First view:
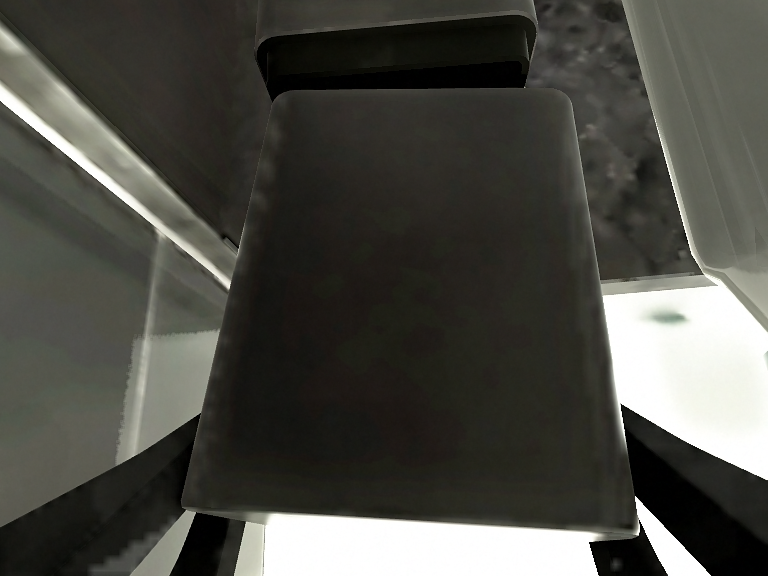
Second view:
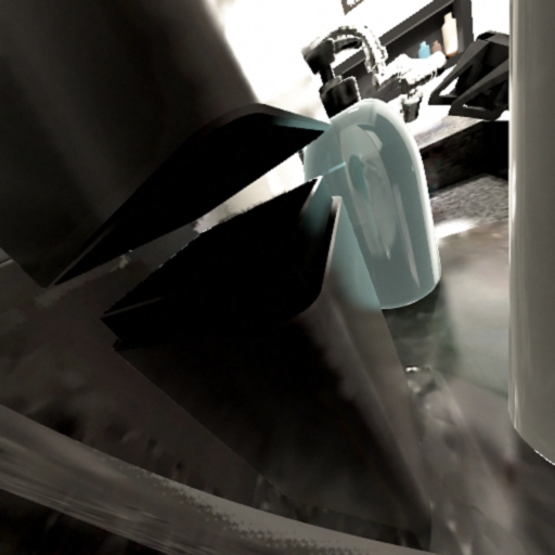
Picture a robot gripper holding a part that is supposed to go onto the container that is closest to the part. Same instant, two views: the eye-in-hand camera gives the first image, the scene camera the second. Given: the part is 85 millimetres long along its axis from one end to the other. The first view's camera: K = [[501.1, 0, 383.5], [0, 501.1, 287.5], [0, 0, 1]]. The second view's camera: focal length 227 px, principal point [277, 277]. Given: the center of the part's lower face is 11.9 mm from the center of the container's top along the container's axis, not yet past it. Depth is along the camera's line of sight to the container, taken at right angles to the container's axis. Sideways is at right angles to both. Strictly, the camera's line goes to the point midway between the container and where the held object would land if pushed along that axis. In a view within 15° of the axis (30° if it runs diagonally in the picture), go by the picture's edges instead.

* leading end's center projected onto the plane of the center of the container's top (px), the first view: [415, 150]
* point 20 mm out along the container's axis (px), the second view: [181, 177]
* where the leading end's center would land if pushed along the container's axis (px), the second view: [229, 236]
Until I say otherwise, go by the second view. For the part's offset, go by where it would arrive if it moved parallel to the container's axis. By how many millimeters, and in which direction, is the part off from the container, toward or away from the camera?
3.6 mm toward the camera
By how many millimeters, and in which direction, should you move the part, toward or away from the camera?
3.6 mm away from the camera
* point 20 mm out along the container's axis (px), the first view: [404, 210]
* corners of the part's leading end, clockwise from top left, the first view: [263, 88], [580, 85], [522, 252], [317, 249]
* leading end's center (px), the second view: [206, 199]
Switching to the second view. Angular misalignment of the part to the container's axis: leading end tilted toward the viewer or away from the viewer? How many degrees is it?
toward, 8°
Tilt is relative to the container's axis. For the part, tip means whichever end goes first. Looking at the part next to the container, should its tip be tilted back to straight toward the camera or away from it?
Its tip should be tilted back away from the camera.
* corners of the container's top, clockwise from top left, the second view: [92, 321], [205, 229], [324, 173], [274, 267]
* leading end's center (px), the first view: [418, 186]
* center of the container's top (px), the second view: [221, 238]
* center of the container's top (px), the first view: [401, 148]
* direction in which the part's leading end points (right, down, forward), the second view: [0.49, 0.82, 0.30]
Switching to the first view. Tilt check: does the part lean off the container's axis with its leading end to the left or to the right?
right
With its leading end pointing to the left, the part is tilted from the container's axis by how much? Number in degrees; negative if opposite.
-5
